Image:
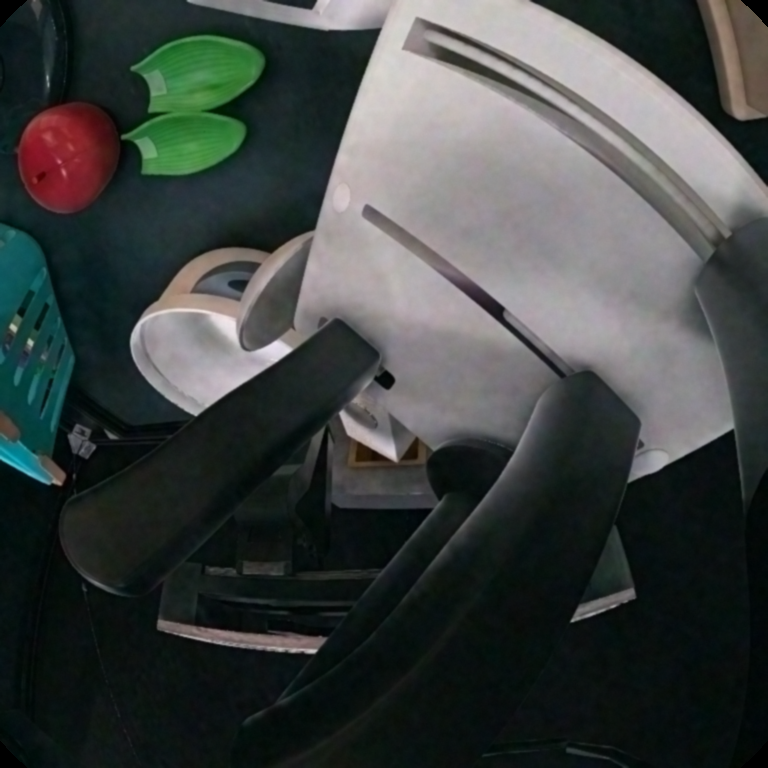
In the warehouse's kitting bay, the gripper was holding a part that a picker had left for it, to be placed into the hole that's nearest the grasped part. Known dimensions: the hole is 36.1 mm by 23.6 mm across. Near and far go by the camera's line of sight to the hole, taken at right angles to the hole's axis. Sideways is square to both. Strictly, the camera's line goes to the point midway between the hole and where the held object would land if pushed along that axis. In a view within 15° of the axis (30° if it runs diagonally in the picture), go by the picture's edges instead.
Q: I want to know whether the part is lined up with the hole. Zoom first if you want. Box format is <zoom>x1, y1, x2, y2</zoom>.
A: <zoom>330, 360, 450, 480</zoom>
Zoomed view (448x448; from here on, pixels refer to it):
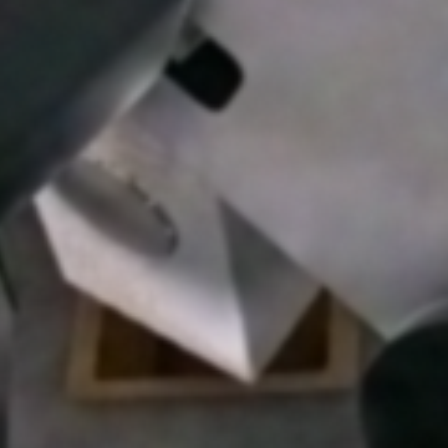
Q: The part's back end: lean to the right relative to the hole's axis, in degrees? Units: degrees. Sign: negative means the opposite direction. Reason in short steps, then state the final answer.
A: Leading end at (196, 278)
30 mm back along its center line: (167, 157)
If it were straight, that would be at (118, 172)
The difference has a component of 48.6 px to the right
At about 7.97 px/mm, that's 48.6 / 7.97 = 6.1 mm
Its back end leans asin(6.1 / 30) = 12° that way, so its leading end points to the left
Answer: 12
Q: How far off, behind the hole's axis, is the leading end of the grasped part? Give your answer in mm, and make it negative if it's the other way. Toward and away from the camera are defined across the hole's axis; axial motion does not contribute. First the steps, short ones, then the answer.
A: Leading end at (196, 278), hole at (213, 303)
Gap along the axis ≈ 8.5 mm
Pushed straight in, it lands at (215, 303)
Its miss has a component of 0.8 px toward the viewer
Scale that way ≈ 5.69 px/mm
Offset = 0.8 / 5.69 = 0.1 mm
Answer: -0.1
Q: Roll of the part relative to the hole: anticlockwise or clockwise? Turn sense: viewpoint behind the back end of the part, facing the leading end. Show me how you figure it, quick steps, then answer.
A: Across its leading end, its midline runs from (154, 332) to (236, 225)
Matched to the hole, that would run from (188, 342) to (203, 217)
So it's rolled about 28° clockwise
Answer: Clockwise
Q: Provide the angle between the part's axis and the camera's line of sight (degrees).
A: 31
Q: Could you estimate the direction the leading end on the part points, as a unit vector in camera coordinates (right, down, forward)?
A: [0.12, 0.62, 0.78]
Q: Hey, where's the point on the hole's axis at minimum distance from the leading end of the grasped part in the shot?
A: (194, 278)
